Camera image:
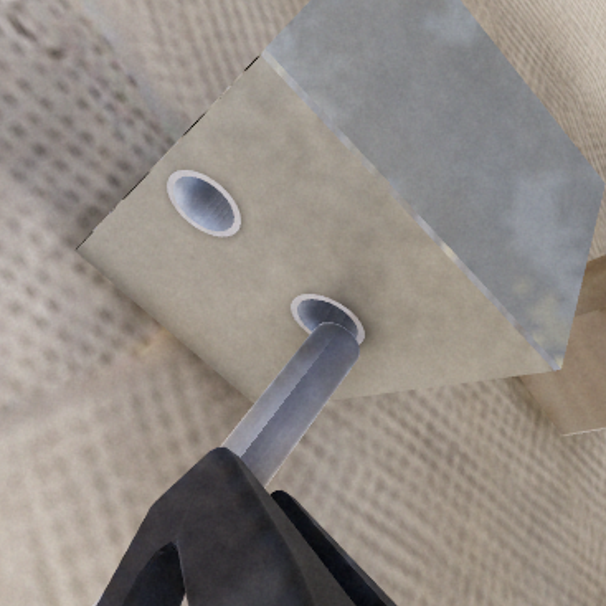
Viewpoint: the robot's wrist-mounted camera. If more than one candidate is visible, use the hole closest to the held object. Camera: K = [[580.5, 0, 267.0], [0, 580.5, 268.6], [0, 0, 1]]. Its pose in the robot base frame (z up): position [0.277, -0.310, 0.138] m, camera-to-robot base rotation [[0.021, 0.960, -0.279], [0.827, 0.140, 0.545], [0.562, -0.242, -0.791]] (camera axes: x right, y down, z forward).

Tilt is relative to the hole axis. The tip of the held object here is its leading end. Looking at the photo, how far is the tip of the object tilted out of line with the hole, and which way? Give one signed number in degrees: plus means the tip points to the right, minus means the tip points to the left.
8.5°

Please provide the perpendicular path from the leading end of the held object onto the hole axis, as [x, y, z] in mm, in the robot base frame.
[-1.9, -2.6, -1.4]

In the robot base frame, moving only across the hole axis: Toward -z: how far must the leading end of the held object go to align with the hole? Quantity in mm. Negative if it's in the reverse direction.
1.4

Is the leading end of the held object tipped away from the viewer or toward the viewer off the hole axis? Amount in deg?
1.5° toward

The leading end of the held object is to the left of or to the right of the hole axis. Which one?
right

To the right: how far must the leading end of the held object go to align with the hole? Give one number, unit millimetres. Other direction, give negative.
-3.5

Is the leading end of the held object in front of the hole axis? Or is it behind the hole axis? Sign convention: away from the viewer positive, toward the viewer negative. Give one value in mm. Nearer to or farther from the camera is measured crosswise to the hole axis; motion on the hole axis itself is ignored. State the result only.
0.4

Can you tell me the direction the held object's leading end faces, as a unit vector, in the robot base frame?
[-0.74, 0.67, 0.10]

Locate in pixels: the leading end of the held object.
(341, 336)

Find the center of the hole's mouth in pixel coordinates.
(326, 321)

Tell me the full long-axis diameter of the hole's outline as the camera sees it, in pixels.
67

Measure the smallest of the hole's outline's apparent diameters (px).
35

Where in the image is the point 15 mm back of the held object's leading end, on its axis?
(292, 401)

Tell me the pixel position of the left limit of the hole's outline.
(297, 306)

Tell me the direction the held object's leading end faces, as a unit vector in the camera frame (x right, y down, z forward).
[0.59, -0.64, 0.49]

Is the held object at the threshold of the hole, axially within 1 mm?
yes

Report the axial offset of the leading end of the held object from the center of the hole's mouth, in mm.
1.0

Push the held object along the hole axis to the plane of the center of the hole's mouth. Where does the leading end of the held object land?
(343, 332)

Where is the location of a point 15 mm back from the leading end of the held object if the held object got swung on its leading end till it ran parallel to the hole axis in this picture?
(304, 408)
